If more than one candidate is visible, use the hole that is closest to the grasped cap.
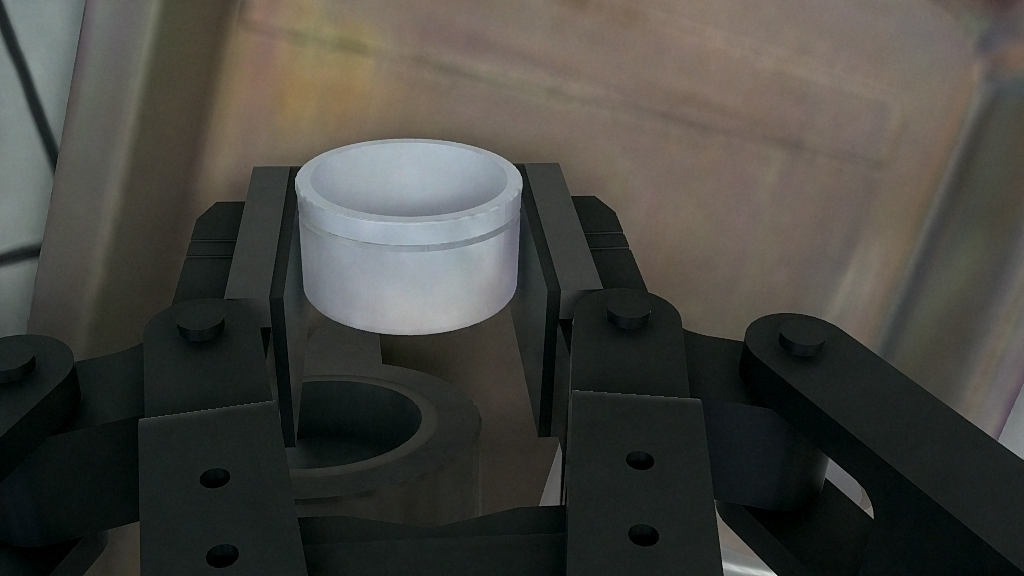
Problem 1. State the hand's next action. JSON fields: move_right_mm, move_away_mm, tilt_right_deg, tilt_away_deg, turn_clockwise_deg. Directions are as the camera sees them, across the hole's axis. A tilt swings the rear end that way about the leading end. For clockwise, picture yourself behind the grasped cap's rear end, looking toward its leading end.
{"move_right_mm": -14.4, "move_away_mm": 3.4, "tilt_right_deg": 0, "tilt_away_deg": 10, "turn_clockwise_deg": 0}
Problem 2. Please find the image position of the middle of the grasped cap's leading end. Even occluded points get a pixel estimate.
(410, 286)
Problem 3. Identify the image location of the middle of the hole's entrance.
(316, 420)
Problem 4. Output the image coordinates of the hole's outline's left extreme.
(207, 426)
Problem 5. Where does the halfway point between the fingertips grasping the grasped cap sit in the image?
(409, 244)
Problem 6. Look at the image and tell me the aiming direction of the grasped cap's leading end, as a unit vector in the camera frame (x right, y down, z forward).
[-0.03, 0.89, 0.46]
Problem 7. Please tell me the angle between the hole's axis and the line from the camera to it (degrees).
65.9
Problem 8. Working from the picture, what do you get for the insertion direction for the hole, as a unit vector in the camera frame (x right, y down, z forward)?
[-0.01, 0.95, 0.30]
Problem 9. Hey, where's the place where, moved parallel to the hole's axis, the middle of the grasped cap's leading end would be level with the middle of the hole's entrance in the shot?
(414, 425)
